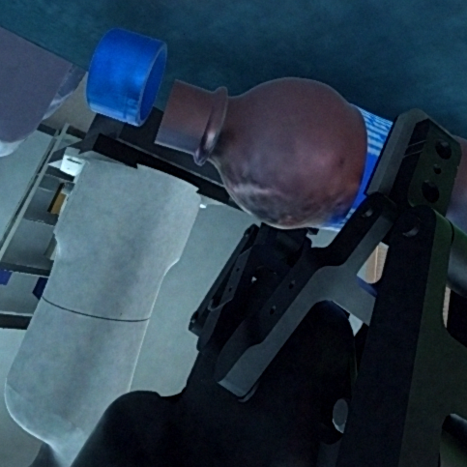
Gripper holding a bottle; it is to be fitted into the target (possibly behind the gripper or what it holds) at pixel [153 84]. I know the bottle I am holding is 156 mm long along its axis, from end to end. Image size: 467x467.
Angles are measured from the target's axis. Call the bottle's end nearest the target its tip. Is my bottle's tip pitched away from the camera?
No.
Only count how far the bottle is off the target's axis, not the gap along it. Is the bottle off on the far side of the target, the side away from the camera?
Yes
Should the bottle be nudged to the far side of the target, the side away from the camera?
No
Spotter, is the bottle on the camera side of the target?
No
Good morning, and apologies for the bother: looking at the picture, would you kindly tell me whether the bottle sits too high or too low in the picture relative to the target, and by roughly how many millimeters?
Too low, by 8 mm
